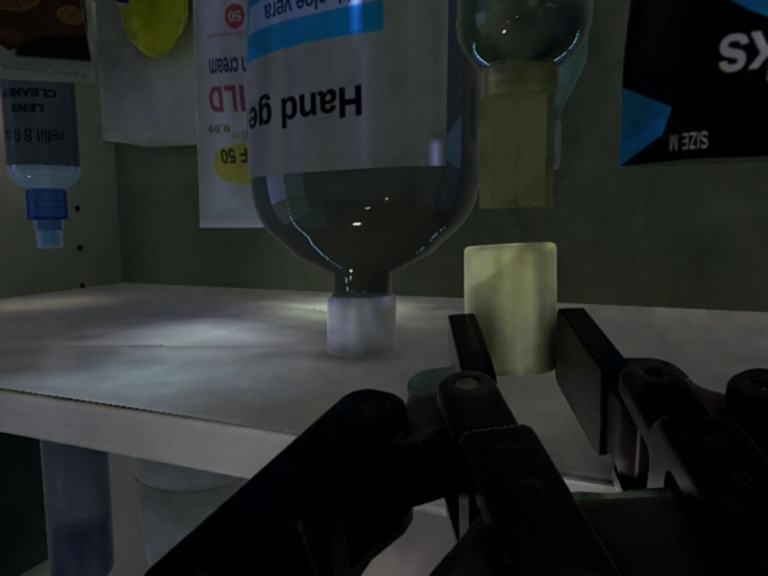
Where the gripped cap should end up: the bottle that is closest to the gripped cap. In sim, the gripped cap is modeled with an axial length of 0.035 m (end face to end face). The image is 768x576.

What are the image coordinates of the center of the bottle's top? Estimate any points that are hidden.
(515, 207)
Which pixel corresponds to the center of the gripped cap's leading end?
(509, 244)
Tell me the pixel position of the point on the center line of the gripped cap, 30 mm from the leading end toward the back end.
(513, 353)
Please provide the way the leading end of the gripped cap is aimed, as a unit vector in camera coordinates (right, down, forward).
[-0.05, -1.00, -0.04]
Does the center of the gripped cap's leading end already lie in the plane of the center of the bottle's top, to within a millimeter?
no
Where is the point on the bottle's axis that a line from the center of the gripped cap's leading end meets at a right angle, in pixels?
(515, 242)
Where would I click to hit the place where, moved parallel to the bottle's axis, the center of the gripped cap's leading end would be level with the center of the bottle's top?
(509, 207)
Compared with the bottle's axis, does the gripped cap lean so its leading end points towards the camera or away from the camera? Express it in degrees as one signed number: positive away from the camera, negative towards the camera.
4
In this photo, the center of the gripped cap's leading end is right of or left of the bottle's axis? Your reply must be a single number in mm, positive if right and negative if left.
-1.6
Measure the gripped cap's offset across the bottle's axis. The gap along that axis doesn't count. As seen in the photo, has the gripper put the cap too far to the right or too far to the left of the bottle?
It has put it too far to the left.
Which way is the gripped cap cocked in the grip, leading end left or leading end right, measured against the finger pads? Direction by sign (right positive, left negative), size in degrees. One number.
1
